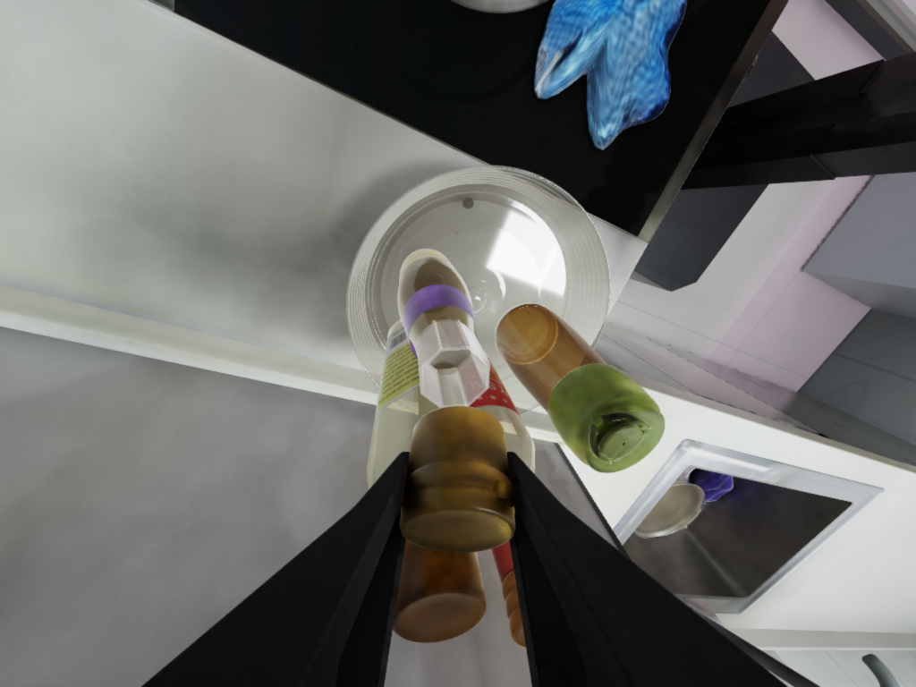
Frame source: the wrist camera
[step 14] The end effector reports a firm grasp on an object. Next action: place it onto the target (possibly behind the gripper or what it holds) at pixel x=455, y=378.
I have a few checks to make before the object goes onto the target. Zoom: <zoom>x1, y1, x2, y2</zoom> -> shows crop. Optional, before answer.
<zoom>300, 280, 620, 600</zoom>
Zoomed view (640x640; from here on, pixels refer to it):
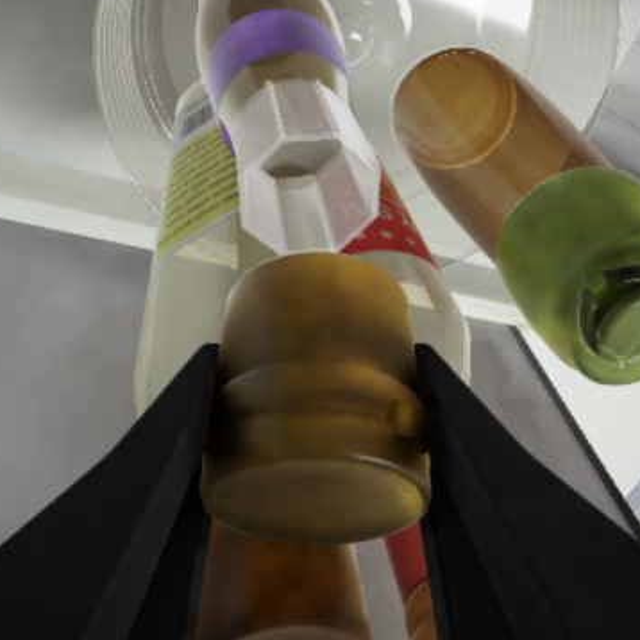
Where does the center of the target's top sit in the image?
[310, 197]
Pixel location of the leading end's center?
[317, 309]
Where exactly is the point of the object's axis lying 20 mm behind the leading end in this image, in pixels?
[316, 416]
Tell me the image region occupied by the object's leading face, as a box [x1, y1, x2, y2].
[227, 249, 409, 360]
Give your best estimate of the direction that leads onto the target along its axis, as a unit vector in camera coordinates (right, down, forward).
[-0.15, -0.40, 0.90]
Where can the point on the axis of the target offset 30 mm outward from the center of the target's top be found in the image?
[339, 303]
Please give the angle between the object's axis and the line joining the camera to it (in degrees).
55
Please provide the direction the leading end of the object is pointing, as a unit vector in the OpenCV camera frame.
[0.01, -0.61, 0.79]
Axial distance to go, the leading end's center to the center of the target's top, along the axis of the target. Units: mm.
10.2 mm
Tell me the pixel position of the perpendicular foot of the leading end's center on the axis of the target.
[319, 227]
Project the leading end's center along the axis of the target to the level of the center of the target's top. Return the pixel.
[310, 275]
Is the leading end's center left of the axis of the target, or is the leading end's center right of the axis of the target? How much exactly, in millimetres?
3.7 mm left
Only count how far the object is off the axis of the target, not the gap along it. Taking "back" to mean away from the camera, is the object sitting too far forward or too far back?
too far back
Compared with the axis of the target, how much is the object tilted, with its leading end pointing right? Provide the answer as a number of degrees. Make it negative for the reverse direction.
12
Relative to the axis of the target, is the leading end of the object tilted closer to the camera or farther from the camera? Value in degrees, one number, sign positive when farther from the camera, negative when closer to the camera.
-12
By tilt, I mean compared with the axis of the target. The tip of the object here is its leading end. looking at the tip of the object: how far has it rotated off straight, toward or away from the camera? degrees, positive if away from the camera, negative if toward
-12°
